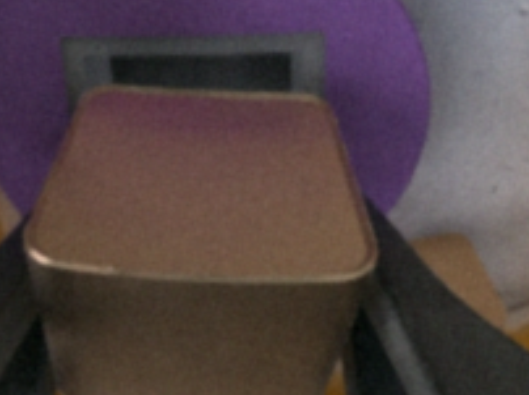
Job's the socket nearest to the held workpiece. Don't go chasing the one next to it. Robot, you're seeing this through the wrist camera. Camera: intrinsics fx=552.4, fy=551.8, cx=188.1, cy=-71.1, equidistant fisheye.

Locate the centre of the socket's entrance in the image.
(195, 137)
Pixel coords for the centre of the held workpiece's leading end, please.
(203, 170)
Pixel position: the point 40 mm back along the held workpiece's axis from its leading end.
(194, 328)
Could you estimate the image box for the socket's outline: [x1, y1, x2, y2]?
[81, 51, 304, 205]
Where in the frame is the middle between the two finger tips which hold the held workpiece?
(200, 216)
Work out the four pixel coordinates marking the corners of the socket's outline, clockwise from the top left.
(81, 55), (304, 51), (298, 205), (102, 204)
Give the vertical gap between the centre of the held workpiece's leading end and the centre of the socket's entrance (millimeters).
12.2 mm
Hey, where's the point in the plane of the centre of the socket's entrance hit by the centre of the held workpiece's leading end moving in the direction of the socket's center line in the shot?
(205, 139)
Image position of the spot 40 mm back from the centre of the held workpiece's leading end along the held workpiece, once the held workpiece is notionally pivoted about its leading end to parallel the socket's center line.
(188, 318)
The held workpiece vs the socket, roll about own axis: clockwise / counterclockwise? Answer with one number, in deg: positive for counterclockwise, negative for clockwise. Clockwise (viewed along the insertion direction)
-5
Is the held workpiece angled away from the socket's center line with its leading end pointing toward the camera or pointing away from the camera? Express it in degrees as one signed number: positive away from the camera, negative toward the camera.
-4
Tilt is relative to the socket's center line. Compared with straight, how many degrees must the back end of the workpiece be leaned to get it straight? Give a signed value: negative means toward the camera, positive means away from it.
-4°
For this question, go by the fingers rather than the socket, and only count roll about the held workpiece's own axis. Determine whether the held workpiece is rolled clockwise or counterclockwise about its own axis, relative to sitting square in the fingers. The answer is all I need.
clockwise
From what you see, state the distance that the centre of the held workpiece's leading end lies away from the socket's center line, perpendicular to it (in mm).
2.3 mm
